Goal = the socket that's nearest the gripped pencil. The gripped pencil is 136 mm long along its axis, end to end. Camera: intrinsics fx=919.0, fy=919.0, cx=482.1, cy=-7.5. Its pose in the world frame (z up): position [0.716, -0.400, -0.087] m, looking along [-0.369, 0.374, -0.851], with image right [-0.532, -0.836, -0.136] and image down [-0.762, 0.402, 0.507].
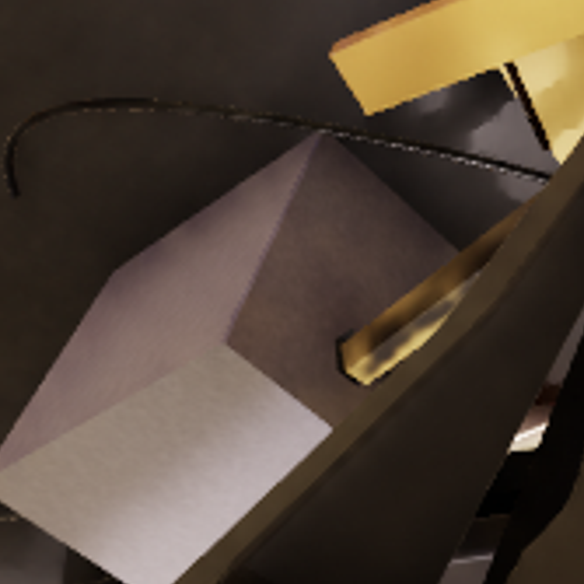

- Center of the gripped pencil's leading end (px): (361, 359)
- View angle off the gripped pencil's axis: 45°
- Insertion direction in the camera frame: [-0.74, 0.52, 0.43]
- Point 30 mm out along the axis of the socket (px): (515, 274)
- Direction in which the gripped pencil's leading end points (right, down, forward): [-0.65, 0.62, 0.44]
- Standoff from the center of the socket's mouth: 2 mm
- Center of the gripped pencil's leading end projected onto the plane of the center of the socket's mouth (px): (353, 363)
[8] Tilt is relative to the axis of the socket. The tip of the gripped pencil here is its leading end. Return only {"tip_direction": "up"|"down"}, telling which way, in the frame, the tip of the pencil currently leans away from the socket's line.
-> {"tip_direction": "down"}
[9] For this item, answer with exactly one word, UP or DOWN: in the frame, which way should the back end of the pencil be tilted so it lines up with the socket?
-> DOWN
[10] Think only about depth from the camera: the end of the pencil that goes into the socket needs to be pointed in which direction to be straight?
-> Toward the camera
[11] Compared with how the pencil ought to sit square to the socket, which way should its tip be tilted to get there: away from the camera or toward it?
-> Toward it
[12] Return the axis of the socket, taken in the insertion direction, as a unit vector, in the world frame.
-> [-0.16, 0.99, 0.00]
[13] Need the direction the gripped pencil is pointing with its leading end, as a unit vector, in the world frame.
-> [-0.29, 0.96, 0.03]
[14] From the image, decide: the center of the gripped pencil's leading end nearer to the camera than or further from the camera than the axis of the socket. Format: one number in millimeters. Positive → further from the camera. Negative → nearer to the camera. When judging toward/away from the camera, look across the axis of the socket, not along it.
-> -1
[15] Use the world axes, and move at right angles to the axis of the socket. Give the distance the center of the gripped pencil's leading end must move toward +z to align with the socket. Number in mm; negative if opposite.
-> -1
